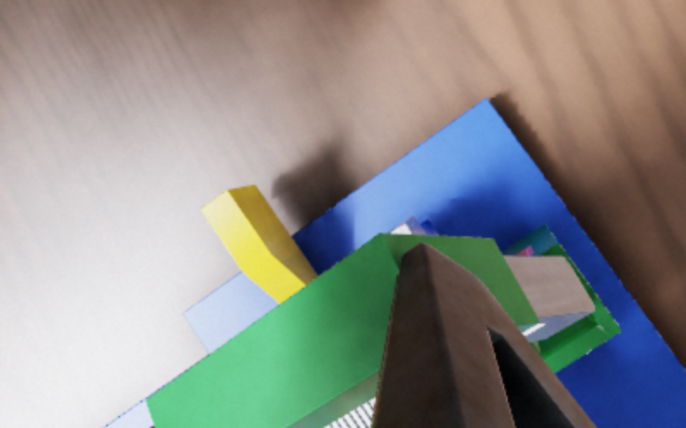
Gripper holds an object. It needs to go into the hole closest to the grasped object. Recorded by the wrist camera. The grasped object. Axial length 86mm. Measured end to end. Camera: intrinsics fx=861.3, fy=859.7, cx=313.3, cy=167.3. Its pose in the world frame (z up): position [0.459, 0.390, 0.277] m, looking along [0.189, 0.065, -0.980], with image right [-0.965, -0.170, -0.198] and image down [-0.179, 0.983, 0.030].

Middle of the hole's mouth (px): (548, 313)
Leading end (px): (563, 296)
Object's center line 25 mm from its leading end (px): (519, 300)
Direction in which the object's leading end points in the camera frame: [0.60, 0.09, 0.80]
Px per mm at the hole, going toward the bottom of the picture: 4.1
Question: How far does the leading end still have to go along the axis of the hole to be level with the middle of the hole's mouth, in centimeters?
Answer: Unclear from nearly end-on: probably 0.1 to 2.4 cm. A look from the side would help.
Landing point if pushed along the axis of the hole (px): (560, 290)
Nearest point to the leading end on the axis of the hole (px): (550, 320)
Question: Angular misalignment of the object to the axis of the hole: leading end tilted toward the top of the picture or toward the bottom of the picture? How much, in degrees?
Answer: 6° down
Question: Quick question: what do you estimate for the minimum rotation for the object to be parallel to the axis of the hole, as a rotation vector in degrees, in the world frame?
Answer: [-2, -26, 0]
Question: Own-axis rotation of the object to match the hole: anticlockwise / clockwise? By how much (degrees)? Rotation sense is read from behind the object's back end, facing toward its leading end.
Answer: 2° anticlockwise
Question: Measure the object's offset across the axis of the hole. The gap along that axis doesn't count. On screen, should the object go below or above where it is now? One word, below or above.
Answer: below
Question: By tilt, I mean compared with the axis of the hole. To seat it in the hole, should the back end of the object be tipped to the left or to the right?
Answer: right
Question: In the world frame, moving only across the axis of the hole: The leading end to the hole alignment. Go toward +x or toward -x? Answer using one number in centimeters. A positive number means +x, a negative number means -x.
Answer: 0.2
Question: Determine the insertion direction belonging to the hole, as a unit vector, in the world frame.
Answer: [0.00, 0.00, -1.00]
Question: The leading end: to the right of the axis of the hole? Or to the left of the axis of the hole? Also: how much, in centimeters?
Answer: 0.3 cm right
